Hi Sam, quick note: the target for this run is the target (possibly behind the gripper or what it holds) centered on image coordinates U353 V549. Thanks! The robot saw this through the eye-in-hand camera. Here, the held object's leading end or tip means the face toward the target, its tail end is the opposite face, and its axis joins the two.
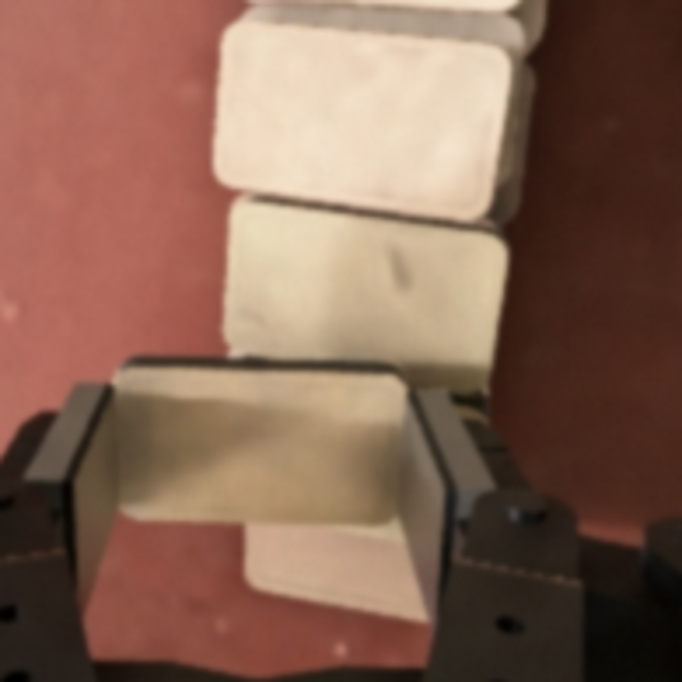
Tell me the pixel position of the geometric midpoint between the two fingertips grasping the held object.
(259, 451)

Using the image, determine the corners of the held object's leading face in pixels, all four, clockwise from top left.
(116, 353), (407, 361), (394, 511), (120, 503)

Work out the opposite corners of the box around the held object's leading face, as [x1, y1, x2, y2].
[116, 353, 407, 511]

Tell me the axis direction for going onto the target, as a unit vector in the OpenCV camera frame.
[0.28, -0.24, 0.93]

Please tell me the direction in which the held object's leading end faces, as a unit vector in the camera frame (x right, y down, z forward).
[0.02, -0.33, 0.95]

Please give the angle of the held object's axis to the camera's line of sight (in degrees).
30.3°

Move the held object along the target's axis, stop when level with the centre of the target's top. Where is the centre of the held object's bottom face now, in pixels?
(304, 362)

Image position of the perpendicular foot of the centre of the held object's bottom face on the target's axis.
(320, 655)

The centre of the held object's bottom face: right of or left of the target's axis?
Left

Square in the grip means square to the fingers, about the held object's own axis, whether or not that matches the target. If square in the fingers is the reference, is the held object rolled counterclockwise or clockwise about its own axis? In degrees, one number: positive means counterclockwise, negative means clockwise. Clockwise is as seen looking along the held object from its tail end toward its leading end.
-0.5

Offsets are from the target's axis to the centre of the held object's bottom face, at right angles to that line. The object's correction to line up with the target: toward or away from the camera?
Away

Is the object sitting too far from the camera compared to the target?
No

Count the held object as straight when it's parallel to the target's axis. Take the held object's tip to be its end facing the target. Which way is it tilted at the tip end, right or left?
left

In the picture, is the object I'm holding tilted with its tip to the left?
Yes

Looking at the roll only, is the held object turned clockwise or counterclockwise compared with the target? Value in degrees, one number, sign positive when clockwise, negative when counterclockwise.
0.9
